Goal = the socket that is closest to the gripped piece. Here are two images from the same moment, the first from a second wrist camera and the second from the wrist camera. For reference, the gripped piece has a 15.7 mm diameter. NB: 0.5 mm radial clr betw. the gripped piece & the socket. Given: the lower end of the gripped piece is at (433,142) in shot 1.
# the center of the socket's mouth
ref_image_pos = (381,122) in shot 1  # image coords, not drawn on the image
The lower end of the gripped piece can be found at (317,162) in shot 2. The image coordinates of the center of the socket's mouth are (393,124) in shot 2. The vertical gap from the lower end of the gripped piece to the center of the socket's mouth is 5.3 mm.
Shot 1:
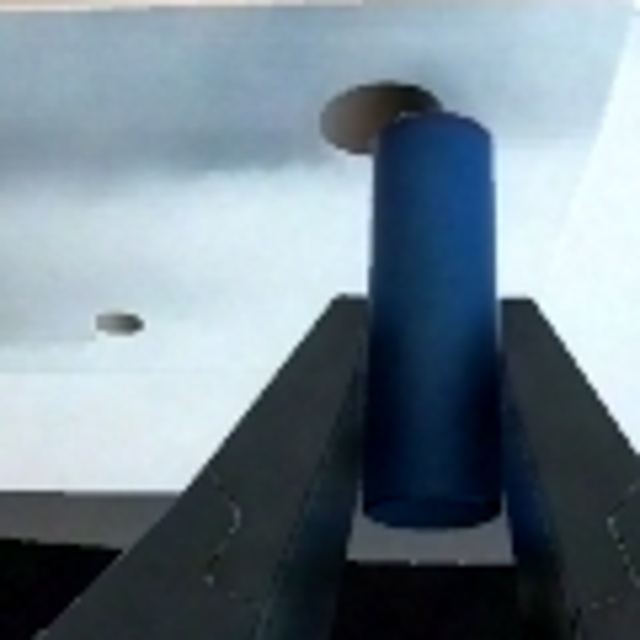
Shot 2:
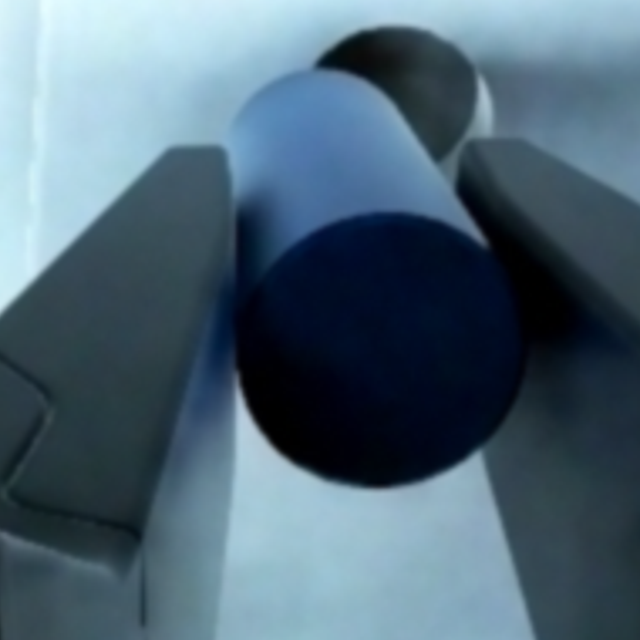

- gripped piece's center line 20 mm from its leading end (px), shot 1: (433,282)
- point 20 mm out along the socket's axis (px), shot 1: (391,252)
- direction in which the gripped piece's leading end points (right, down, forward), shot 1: [0.03, -0.83, 0.56]
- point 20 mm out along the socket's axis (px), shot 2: (403,186)
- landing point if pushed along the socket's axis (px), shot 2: (318,146)
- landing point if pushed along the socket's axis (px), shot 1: (429,109)

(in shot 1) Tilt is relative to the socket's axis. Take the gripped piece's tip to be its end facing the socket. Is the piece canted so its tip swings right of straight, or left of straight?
Right

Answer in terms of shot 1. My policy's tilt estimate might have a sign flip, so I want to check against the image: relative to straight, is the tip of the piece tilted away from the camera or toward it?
The tip is tilted toward the camera.

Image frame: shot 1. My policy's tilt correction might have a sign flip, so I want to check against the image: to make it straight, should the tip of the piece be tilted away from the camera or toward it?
The tip should be tilted away from the camera.

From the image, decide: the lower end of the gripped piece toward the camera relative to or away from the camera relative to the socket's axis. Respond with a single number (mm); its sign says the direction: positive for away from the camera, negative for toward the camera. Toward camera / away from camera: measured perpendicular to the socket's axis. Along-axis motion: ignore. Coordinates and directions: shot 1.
-2

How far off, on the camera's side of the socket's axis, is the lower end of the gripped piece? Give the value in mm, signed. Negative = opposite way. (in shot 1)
2

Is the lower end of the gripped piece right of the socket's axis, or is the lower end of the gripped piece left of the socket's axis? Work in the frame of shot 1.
right

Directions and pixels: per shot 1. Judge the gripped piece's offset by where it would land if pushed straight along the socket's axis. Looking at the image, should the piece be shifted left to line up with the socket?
Yes
